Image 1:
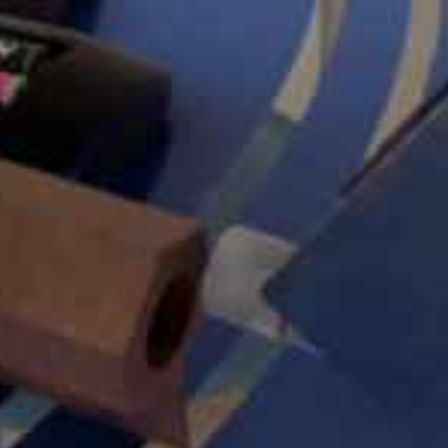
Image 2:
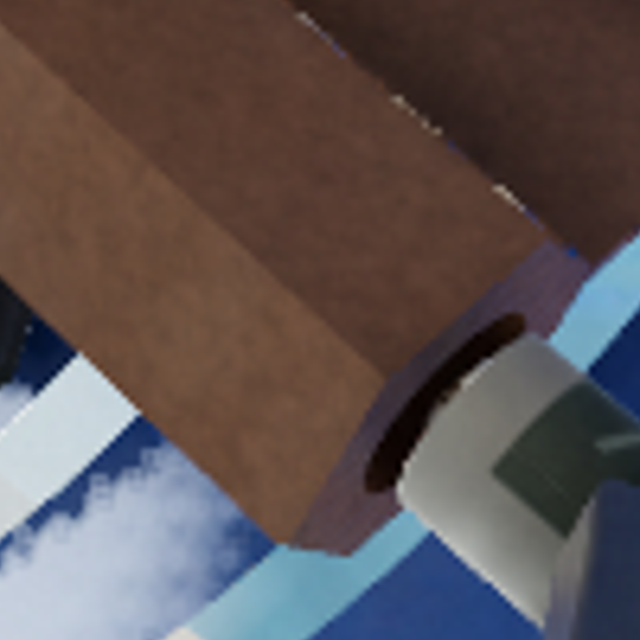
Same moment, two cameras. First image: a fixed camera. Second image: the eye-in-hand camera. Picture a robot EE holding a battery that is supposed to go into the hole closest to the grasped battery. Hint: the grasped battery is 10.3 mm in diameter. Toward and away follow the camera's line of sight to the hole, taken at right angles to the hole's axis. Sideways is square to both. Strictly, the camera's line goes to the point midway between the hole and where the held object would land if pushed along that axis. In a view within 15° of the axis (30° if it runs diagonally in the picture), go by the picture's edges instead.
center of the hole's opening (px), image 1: (170,321)
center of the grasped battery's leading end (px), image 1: (211,266)
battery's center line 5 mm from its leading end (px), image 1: (251,280)
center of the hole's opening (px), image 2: (446,403)
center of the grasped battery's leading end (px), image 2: (449,399)
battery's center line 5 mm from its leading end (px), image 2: (526,467)
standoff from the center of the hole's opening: 1.9 mm
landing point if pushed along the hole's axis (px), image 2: (421,374)
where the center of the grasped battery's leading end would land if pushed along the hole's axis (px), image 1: (196,261)

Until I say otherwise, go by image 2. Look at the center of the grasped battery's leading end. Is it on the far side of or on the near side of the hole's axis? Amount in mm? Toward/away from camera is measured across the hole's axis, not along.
near side, 7.4 mm
